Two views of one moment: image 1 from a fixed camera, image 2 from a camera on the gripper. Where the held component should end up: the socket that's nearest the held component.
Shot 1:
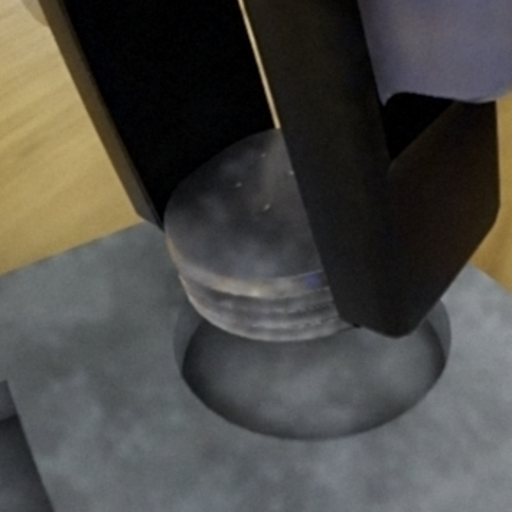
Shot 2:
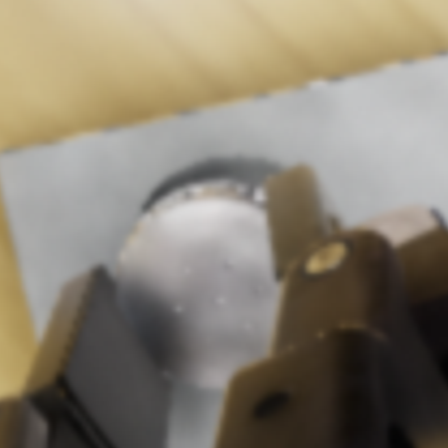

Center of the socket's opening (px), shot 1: (311, 325)
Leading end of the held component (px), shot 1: (305, 245)
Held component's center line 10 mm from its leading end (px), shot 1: (290, 177)
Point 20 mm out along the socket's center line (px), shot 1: (306, 197)
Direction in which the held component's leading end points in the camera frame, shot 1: [0.13, 0.81, 0.57]
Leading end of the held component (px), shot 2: (222, 276)
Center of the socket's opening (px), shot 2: (235, 264)
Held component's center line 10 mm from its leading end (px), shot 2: (218, 300)
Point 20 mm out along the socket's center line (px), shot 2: (233, 290)
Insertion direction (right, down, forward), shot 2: [0.03, 0.09, 1.00]
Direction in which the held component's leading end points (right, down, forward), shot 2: [0.05, -0.05, 1.00]
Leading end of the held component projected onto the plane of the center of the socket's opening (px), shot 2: (224, 262)
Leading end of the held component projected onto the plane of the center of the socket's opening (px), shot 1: (308, 315)
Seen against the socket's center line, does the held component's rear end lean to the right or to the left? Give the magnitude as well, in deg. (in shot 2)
Left, 1°
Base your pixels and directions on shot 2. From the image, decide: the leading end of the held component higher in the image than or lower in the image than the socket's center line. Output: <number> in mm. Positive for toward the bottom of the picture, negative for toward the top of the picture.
-0.3
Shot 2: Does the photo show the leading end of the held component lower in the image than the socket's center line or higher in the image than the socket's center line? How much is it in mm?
Higher, 0.3 mm
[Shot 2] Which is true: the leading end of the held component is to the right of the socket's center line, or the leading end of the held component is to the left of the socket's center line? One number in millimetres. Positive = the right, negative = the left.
-1.9
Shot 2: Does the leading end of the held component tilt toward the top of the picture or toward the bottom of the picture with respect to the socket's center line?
Up
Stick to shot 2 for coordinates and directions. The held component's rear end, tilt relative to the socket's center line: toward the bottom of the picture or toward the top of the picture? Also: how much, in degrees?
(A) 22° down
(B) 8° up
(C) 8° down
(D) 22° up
C
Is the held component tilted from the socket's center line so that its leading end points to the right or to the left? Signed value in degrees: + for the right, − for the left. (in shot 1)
8
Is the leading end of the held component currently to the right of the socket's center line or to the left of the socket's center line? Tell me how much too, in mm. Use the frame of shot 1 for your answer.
Left, 0.4 mm
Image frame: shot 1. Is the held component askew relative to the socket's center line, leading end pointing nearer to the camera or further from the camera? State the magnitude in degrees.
Further, 1°
